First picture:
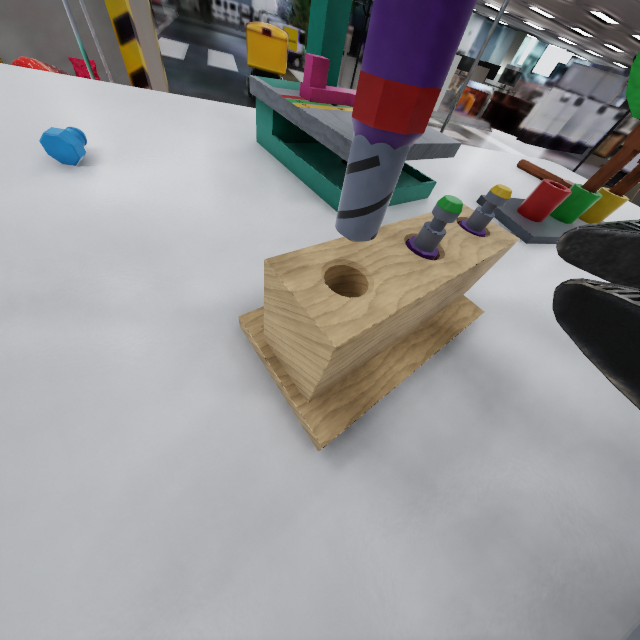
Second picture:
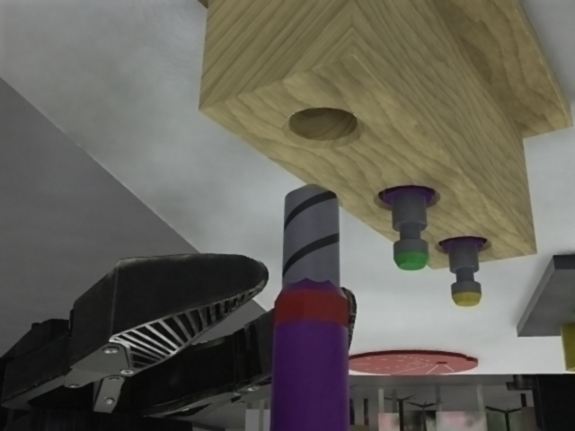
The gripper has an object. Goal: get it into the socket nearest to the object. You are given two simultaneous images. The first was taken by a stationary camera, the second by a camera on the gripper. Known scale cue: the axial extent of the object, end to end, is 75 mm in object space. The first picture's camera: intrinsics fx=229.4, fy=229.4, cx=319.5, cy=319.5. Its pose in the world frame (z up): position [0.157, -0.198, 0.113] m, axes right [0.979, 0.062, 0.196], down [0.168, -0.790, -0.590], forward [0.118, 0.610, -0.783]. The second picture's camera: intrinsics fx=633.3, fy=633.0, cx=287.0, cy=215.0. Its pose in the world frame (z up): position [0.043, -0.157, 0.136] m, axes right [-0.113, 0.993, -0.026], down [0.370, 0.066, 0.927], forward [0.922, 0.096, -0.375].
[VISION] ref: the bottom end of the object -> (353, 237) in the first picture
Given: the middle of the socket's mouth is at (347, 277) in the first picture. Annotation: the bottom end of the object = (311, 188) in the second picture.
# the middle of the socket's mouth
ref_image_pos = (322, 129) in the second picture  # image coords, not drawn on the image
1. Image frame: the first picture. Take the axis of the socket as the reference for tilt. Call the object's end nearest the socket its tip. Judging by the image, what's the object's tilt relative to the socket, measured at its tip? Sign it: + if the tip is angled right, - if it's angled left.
3.2°

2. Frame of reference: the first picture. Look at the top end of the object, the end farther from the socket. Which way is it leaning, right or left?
Left

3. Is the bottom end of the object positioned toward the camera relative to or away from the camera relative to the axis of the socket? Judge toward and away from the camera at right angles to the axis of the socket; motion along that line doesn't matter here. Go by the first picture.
Toward

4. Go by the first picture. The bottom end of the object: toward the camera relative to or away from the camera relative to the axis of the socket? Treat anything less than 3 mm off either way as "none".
Toward

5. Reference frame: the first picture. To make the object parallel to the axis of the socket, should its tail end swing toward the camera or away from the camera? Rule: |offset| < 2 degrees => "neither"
neither
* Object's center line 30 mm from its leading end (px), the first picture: (395, 92)
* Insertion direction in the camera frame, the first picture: [-0.20, 0.59, 0.78]
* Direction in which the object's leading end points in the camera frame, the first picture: [-0.14, 0.59, 0.79]
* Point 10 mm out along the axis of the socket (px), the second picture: (322, 167)
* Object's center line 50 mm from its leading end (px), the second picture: (309, 423)
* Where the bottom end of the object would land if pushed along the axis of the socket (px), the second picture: (312, 120)
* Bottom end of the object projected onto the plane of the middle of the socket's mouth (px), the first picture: (338, 281)

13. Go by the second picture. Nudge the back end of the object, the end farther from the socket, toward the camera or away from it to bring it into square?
Away from it

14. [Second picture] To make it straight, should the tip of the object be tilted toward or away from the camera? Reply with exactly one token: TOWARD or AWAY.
TOWARD
